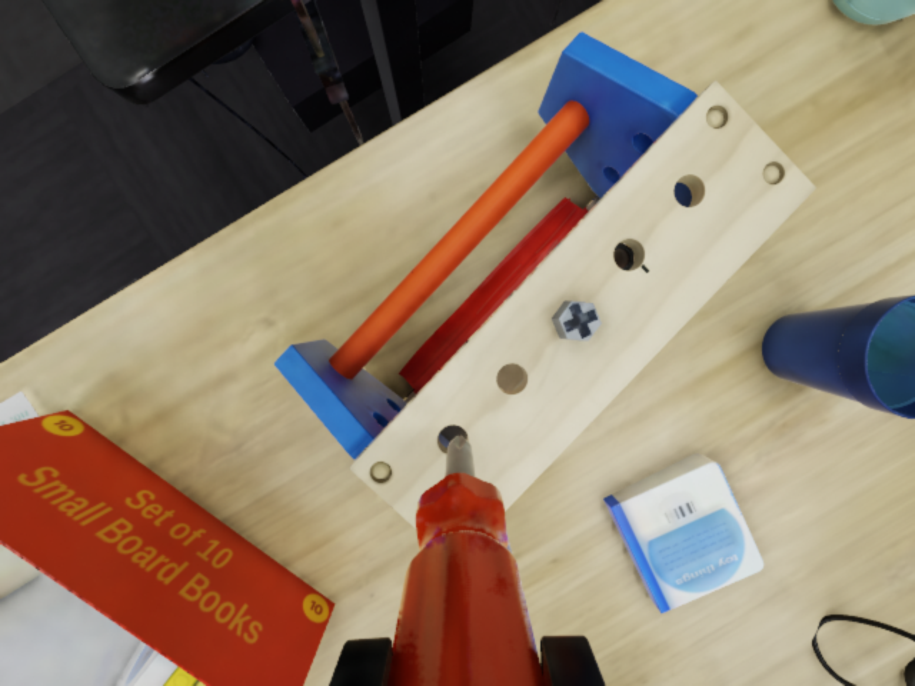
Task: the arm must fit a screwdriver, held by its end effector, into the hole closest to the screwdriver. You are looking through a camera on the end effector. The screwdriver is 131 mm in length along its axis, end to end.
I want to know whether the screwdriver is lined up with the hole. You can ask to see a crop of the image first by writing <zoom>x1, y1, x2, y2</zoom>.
<zoom>370, 380, 520, 530</zoom>
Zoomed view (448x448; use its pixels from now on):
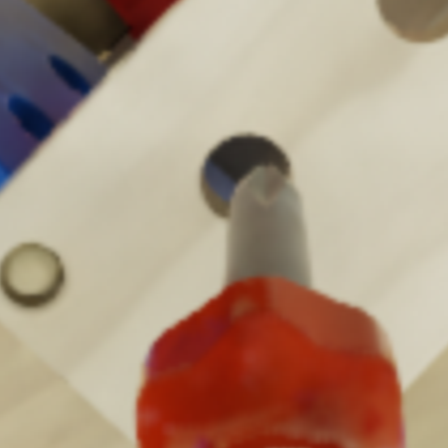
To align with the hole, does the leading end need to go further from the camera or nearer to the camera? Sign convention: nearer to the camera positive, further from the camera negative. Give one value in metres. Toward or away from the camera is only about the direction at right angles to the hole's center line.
-0.0059
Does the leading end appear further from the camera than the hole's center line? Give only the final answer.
No
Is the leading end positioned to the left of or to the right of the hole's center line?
Right
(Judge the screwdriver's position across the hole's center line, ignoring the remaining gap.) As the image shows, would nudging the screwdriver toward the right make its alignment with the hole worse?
Yes
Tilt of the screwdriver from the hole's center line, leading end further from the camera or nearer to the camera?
Nearer
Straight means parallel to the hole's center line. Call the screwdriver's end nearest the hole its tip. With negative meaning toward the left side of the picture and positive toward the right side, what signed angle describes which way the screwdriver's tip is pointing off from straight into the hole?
+1.5°
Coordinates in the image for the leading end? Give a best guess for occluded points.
(265, 178)
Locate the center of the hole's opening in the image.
(247, 179)
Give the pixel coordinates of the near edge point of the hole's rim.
(243, 134)
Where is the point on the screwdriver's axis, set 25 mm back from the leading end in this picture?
(267, 260)
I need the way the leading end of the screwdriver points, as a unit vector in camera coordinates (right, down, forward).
[-0.01, -0.13, 0.99]
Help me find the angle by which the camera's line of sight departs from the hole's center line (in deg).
18.6
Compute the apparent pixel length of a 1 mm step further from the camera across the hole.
6.2
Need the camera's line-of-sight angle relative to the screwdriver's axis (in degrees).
22.4
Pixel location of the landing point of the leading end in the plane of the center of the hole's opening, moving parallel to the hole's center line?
(261, 142)
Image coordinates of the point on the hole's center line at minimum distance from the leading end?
(249, 220)
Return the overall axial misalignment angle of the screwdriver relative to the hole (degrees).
4.0
